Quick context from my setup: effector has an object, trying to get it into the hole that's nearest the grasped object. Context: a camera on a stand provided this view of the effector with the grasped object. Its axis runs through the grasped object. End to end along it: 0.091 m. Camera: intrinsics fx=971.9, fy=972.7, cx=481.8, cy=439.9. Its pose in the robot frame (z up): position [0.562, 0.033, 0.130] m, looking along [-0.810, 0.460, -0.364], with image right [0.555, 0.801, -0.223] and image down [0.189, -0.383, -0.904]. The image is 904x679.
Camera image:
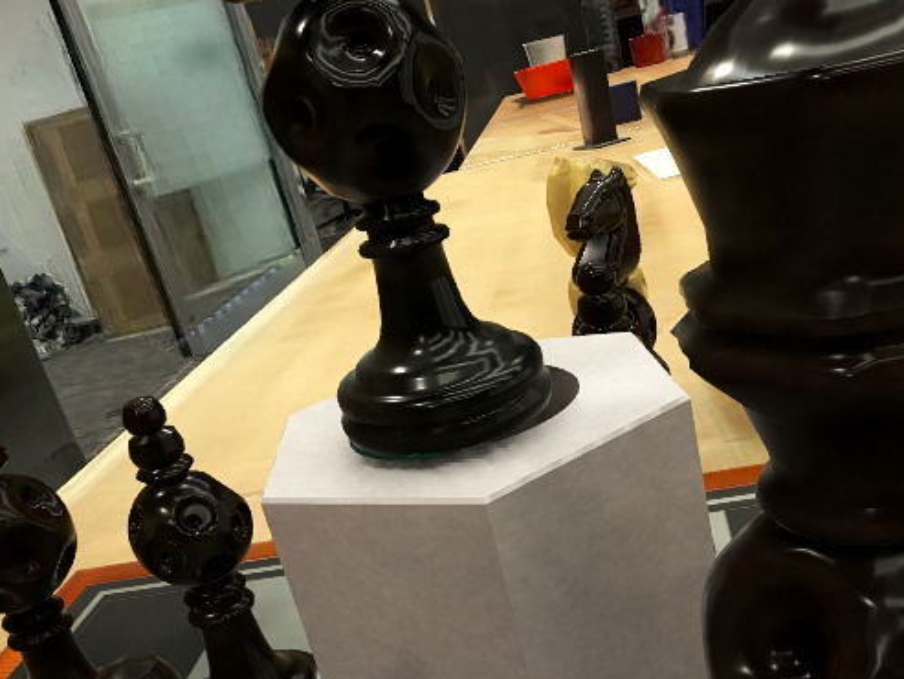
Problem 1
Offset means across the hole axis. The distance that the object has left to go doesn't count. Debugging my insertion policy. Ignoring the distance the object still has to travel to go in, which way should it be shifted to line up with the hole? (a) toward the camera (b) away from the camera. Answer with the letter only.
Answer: b

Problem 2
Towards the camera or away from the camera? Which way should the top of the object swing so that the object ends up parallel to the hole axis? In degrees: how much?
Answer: 0°

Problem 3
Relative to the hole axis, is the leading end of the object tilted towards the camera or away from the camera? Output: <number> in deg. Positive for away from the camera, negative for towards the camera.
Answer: 0

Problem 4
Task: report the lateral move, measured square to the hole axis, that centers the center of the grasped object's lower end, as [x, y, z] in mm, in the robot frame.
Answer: [-4.3, 5.3, 0.0]

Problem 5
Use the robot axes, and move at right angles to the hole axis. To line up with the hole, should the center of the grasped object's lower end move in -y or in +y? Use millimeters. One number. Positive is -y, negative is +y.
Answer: -5.3

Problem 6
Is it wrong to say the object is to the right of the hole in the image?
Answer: Yes

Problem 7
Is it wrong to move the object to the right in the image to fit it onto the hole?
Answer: No

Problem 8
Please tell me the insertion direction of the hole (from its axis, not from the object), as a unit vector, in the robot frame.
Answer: [0.00, 0.00, -1.00]

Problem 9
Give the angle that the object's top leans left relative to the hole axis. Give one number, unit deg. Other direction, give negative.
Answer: 0

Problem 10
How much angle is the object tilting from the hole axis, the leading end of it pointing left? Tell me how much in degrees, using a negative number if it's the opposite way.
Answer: 0

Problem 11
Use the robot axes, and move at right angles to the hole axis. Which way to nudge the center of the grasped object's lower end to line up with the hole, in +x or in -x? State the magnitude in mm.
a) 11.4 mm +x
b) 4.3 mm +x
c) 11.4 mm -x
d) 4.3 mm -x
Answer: d

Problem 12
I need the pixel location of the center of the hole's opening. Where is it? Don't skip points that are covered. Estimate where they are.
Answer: (465, 405)

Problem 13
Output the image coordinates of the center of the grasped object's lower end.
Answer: (450, 414)

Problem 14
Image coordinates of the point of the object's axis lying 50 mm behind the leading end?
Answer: (356, 61)

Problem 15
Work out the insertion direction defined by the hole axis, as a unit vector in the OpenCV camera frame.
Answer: [0.22, 0.90, 0.36]

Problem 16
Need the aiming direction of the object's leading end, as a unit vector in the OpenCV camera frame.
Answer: [0.23, 0.90, 0.36]

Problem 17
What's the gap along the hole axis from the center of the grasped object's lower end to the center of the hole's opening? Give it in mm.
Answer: 1.5 mm

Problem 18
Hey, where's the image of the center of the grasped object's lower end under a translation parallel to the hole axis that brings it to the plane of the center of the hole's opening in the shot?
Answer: (452, 423)

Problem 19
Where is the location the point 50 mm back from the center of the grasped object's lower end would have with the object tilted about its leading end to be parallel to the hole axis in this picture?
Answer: (359, 61)
